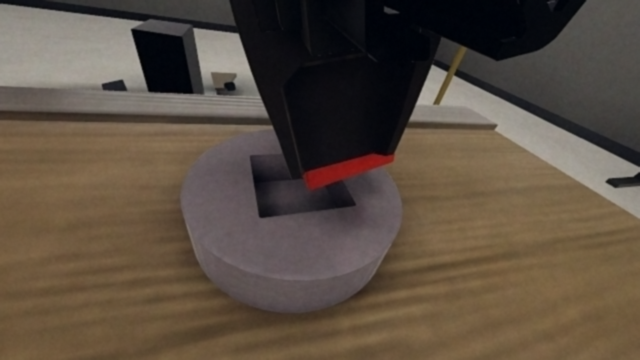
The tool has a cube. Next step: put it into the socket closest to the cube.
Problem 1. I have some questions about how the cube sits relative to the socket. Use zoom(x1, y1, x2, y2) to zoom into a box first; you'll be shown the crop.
zoom(210, 30, 510, 330)
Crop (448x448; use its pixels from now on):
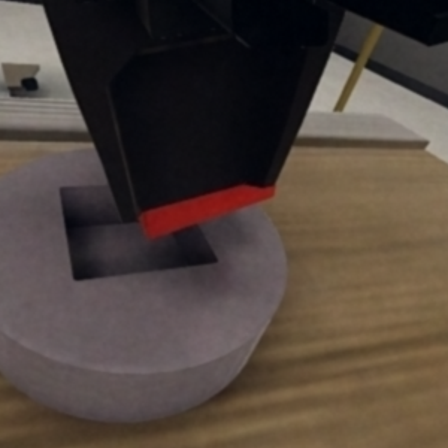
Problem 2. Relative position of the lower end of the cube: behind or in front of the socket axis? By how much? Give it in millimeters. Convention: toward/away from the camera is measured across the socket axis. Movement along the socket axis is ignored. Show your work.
Leading end at [185, 178], socket at [133, 222]
Gap along the axis ≈ 9.9 mm
Pushed straight in, it lands at [178, 211]
Its miss has a component of 18.1 px away from the viewer
Scale that way ≈ 2.54 px/mm
Offset = 18.1 / 2.54 = 7.1 mm
=> 7.1 mm behind
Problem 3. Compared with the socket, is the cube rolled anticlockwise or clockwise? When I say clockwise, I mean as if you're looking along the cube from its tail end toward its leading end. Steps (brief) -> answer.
Across its leading end, its midline runs from [126, 196] to [240, 160]
Matched to the socket, that would run from [125, 193] to [242, 163]
So it's rolled about 4° anticlockwise
=> anticlockwise
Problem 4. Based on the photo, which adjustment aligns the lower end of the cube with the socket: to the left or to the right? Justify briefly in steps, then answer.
Leading end at [185, 178], socket at [133, 222]
Gap along the axis ≈ 9.9 mm
Pushed straight in, it lands at [178, 211]
Its miss has a component of 42.3 px to the right
Scale that way ≈ 4.14 px/mm
Offset = 42.3 / 4.14 = 10.2 mm
=> left
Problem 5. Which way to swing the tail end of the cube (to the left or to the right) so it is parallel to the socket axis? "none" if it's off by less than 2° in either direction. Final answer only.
right
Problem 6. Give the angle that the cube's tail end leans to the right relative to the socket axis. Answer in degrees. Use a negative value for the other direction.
-12
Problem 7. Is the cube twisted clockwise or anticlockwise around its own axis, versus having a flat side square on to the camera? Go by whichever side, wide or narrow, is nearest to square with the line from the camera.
anticlockwise
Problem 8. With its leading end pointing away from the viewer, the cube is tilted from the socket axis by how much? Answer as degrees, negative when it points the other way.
9
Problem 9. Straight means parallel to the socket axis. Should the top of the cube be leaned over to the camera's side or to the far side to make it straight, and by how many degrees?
To the far side, 9 degrees.
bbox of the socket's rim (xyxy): [58, 182, 219, 281]
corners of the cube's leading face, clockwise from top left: [109, 161], [212, 131], [275, 198], [148, 241]
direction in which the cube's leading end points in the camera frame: [0.08, 0.69, 0.72]
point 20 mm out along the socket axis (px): [143, 144]
